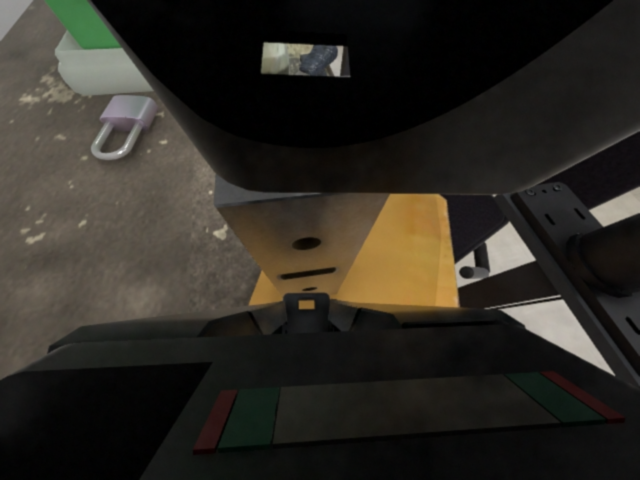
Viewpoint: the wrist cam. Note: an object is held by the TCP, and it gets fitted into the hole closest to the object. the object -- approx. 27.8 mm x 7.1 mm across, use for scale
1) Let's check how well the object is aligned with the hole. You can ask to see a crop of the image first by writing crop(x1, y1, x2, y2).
crop(210, 210, 360, 360)
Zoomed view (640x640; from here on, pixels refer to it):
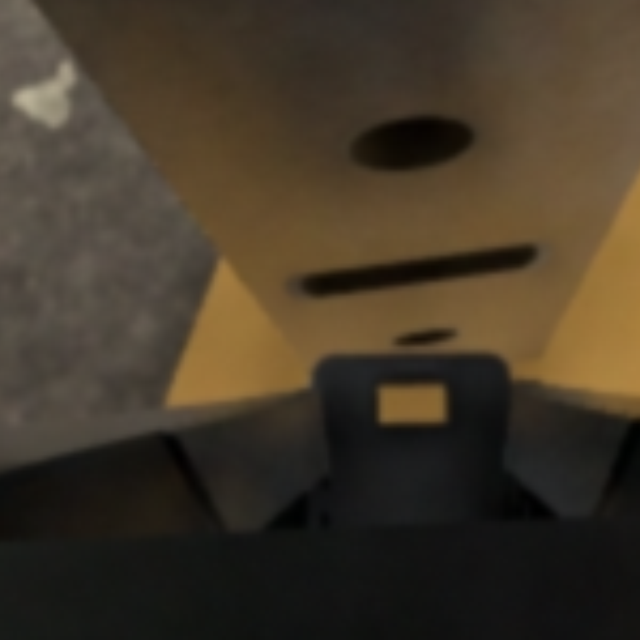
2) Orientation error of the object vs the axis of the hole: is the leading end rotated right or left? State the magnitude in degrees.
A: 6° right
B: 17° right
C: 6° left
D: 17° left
A
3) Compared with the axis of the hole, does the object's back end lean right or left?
left
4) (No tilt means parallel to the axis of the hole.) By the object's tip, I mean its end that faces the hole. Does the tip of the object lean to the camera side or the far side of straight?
It leans to the camera side, by 2°.
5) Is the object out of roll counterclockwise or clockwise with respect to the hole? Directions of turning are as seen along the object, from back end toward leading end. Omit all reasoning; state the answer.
clockwise
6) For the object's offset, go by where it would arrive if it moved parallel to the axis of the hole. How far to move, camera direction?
8.1 mm away from the camera.
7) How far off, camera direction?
8.1 mm too close to the camera.
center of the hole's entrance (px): (420, 271)
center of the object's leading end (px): (411, 352)
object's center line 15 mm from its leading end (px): (414, 484)
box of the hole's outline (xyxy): [293, 242, 542, 299]
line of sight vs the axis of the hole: 74°
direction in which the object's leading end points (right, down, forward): [-0.04, -0.92, 0.38]
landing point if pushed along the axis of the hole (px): (399, 257)
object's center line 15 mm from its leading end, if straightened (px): (427, 482)
